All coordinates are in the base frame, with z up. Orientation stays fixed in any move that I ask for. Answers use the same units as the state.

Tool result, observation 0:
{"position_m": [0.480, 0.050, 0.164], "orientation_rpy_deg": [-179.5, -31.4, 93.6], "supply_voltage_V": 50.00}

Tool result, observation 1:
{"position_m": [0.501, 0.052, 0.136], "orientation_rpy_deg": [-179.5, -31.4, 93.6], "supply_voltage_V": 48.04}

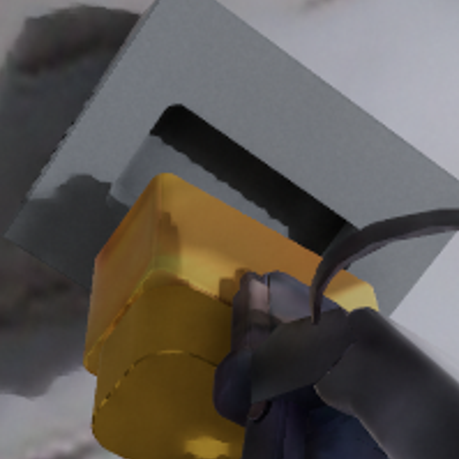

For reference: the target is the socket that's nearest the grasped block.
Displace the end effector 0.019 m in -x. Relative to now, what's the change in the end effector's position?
[-0.019, 0.000, 0.000]
